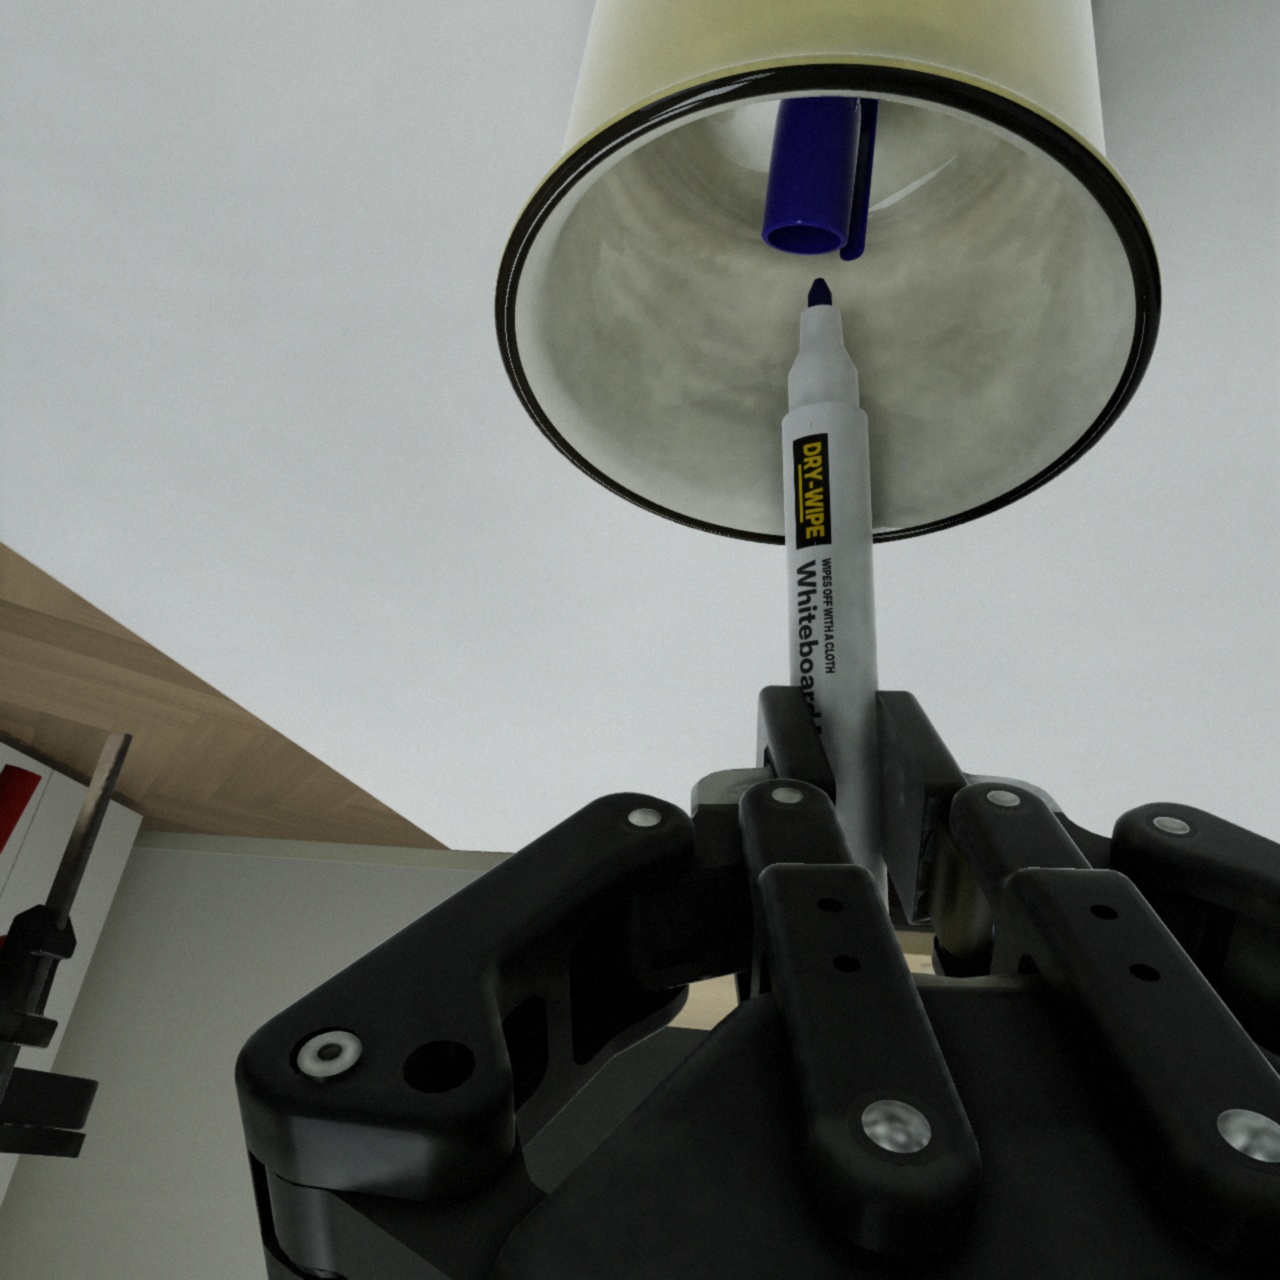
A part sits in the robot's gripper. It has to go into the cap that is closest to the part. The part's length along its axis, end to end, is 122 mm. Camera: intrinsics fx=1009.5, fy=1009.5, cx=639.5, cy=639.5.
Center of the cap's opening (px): (804,239)
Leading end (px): (819,278)
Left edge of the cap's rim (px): (767,237)
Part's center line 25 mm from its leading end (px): (823,402)
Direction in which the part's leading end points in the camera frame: [0.01, -0.98, 0.22]
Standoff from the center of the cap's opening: 5.3 mm
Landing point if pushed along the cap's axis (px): (822,250)
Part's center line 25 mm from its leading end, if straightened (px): (803,412)
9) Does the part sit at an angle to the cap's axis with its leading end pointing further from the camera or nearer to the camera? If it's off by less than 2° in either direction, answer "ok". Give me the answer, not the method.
Further
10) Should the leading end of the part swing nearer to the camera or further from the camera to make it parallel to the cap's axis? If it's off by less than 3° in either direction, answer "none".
Nearer
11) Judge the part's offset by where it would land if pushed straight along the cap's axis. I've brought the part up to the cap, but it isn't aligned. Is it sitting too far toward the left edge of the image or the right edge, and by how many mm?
The right edge, 3.6 mm
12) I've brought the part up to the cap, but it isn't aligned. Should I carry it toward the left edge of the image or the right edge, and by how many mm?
The left edge, 3.6 mm
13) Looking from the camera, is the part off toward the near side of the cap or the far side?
Far side
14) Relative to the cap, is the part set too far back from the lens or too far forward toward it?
Too far back from the lens, 4.5 mm.
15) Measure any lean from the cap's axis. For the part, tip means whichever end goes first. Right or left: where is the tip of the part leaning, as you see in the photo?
left
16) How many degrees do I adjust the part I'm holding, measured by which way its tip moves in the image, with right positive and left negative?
8°
